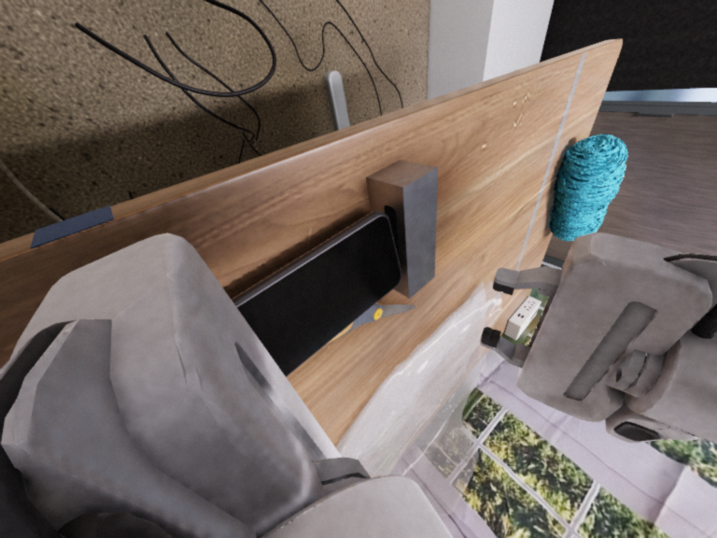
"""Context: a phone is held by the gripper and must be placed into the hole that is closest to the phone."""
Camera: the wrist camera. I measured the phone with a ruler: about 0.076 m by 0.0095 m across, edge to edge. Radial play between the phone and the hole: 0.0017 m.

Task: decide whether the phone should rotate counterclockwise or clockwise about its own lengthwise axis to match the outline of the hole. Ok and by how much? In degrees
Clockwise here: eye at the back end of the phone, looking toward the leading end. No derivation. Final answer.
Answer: Clockwise, 9 degrees
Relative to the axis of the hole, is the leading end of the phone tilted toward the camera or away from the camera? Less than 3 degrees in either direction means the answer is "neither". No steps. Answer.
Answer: neither
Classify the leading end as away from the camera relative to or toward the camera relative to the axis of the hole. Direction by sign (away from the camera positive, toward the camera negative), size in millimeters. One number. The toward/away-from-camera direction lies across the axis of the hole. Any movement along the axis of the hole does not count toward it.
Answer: -3
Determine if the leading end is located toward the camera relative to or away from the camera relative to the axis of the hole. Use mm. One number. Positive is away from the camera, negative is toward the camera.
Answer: -3
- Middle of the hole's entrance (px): (393, 246)
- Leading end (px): (393, 246)
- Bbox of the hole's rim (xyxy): [384, 205, 400, 279]
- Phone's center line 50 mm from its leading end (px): (350, 276)
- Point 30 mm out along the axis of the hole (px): (369, 263)
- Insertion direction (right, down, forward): [0.73, -0.52, 0.44]
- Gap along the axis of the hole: 2 mm
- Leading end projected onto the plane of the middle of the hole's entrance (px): (394, 244)
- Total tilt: 1 degree
